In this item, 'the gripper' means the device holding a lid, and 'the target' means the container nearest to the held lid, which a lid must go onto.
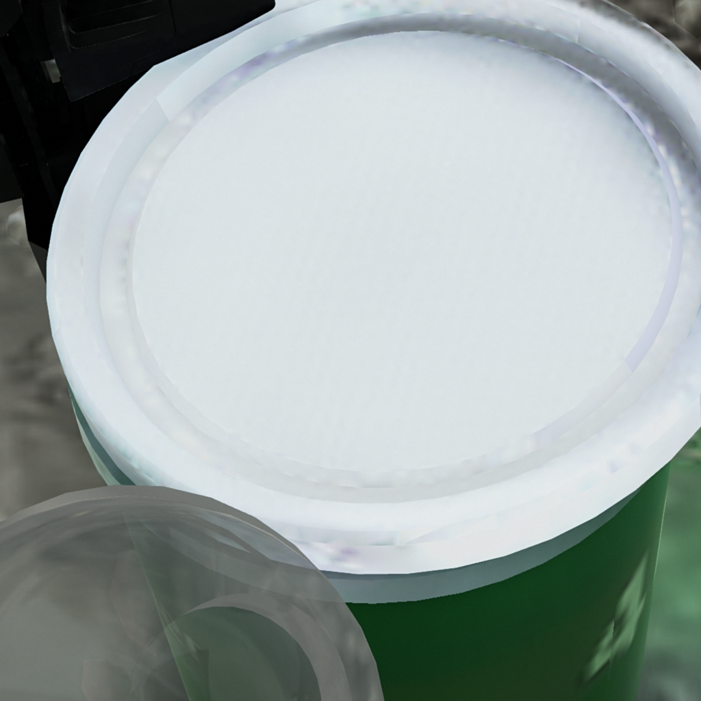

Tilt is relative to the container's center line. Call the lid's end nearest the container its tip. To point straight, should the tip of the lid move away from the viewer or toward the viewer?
toward

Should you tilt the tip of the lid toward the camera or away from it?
toward

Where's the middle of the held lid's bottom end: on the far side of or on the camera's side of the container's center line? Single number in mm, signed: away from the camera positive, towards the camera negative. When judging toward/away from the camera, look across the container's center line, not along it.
+7.2
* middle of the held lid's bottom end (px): (404, 264)
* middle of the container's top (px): (379, 314)
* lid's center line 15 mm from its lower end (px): (398, 235)
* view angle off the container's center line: 39.6 degrees
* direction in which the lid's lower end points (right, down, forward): [0.14, 0.56, 0.82]
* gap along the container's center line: 14.3 mm
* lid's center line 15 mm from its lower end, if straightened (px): (401, 231)
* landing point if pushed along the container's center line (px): (406, 294)
